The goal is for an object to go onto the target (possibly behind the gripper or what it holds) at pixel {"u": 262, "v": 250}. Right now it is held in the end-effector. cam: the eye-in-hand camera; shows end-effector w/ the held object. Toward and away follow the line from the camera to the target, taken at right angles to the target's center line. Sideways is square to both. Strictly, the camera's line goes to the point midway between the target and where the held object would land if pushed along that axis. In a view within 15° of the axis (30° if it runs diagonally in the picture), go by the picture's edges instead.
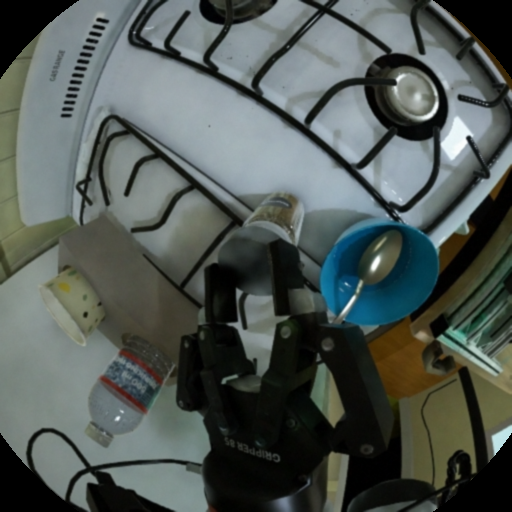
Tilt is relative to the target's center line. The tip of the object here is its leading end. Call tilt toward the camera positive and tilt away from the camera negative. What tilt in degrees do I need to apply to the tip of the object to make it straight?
-9°
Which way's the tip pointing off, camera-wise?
Toward the camera.
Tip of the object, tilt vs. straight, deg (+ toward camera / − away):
9°
